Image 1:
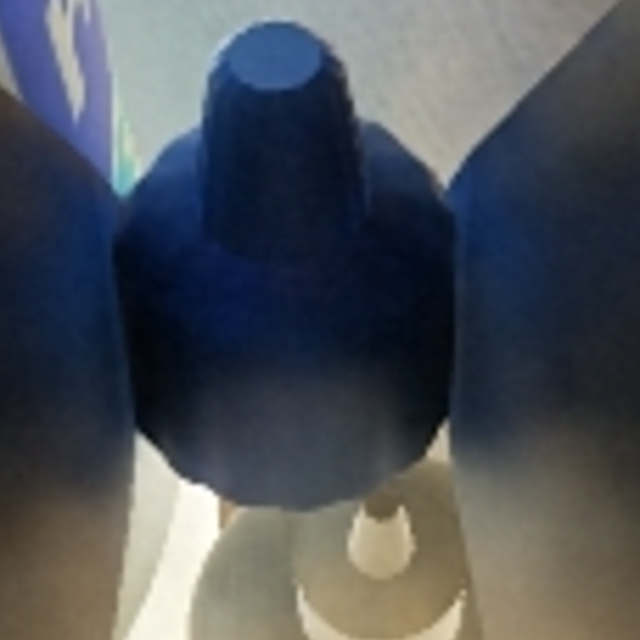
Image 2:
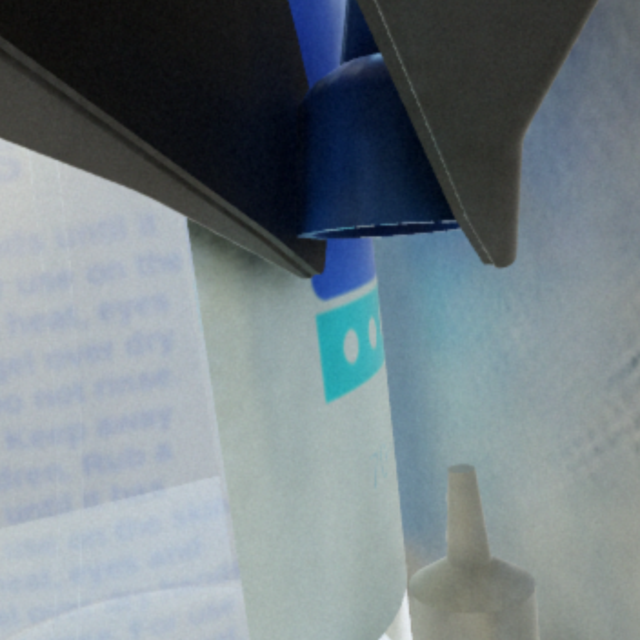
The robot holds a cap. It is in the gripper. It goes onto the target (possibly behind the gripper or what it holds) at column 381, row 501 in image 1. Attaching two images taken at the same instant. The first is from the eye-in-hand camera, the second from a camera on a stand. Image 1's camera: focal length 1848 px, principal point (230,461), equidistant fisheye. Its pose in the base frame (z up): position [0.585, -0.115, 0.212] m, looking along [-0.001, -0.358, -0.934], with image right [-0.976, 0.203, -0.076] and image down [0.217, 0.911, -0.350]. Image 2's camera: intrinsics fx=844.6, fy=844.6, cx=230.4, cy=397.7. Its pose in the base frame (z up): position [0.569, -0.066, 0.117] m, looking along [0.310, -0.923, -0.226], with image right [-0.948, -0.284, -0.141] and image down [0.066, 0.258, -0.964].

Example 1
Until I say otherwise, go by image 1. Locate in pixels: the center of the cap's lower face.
(291,363)
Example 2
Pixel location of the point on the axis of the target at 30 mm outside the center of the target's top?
(380,332)
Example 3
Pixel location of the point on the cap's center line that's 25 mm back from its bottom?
(277,94)
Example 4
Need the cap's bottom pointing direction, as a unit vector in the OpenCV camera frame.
[0.06, 0.48, 0.88]
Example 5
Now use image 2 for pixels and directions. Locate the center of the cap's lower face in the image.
(390,230)
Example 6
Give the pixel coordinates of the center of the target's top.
(461,468)
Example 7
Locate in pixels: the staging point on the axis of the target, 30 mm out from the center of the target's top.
(438,192)
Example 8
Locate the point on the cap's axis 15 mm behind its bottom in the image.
(385,84)
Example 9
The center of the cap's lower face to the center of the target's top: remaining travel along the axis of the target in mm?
26.7 mm
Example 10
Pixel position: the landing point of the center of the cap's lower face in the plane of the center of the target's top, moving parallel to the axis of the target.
(413,468)
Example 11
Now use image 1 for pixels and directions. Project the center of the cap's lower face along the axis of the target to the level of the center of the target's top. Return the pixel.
(308,508)
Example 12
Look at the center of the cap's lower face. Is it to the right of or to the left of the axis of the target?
Left
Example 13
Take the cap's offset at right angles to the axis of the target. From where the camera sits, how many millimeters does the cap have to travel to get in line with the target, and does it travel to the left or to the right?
5.3 mm, to the right
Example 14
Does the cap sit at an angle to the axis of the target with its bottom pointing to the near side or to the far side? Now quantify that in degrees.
Near side, 8°
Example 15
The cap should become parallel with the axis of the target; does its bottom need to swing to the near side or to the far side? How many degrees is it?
Far side, 8°
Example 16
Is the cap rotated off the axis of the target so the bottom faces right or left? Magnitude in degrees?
Left, 1°
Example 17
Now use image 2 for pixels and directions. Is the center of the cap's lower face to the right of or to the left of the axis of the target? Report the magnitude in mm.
Left, 5.2 mm
